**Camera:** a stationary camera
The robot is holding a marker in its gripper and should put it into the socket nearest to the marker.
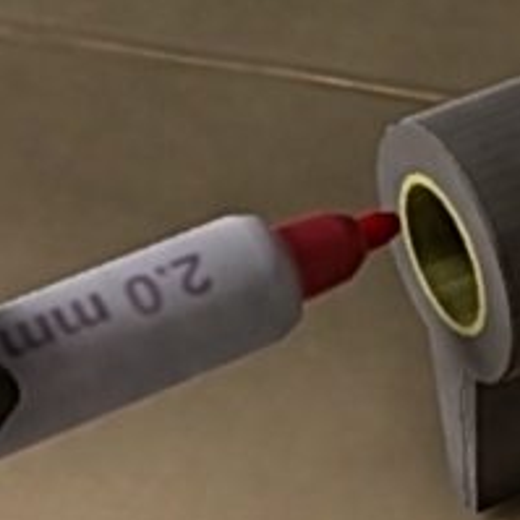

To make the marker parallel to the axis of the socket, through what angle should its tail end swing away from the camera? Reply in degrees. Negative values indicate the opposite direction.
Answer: -1
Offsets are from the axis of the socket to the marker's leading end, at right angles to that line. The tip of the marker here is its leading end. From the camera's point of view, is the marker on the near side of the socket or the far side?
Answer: The far side.
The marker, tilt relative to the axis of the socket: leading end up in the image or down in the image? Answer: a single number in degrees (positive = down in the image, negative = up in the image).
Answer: -1
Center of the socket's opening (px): [441, 255]
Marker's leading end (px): [401, 219]
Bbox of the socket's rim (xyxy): [404, 183, 480, 327]
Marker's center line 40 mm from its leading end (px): [94, 344]
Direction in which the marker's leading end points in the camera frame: [0.86, -0.39, 0.34]
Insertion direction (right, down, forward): [0.86, -0.37, 0.35]
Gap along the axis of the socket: 1.6 mm
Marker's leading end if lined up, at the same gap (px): [429, 260]
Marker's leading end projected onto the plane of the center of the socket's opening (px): [412, 215]
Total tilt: 1°
